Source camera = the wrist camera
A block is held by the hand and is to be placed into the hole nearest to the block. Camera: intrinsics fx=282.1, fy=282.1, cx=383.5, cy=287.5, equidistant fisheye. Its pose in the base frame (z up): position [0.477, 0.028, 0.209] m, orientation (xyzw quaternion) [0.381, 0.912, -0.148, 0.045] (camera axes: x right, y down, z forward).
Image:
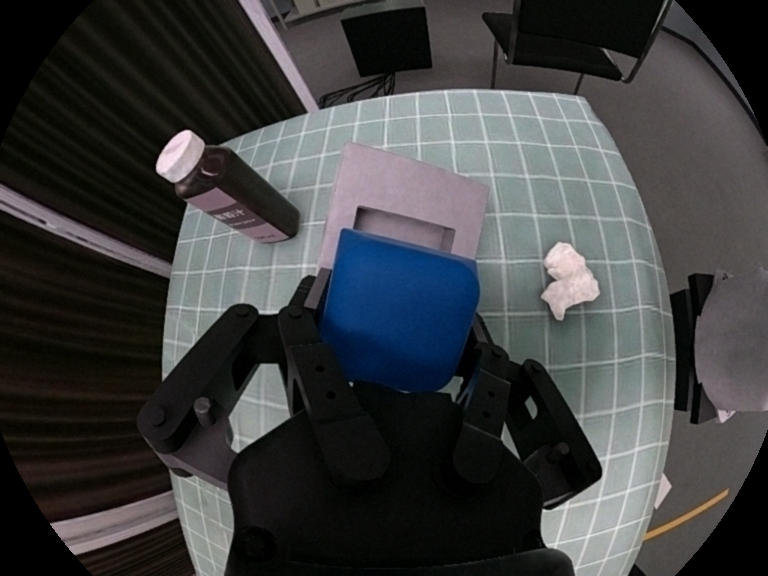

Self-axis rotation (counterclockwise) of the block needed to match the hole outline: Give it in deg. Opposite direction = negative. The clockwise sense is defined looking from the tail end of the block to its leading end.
1
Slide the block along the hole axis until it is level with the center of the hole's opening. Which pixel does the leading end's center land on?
(380, 287)
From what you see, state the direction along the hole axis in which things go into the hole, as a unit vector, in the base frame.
[0.00, -0.62, -0.79]
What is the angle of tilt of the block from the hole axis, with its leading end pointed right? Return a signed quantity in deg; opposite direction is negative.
12
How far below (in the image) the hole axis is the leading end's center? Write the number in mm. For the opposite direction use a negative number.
11
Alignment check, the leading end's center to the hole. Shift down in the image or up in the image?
up
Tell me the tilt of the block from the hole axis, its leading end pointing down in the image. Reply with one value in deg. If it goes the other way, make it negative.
2
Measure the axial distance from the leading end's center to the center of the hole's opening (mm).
19
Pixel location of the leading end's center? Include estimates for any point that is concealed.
(388, 294)
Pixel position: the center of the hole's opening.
(398, 269)
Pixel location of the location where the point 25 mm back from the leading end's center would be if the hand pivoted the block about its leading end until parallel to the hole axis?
(403, 307)
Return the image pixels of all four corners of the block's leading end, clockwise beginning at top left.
(346, 227), (454, 254), (426, 353), (324, 334)
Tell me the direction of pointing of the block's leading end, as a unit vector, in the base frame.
[-0.13, -0.48, -0.87]
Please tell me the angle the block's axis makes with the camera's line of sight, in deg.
14
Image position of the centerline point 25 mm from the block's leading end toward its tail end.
(393, 306)
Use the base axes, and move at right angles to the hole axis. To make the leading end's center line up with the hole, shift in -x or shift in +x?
-x
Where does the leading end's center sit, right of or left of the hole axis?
left
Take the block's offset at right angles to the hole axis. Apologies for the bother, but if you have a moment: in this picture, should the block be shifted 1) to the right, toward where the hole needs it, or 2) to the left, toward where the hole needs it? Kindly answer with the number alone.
1
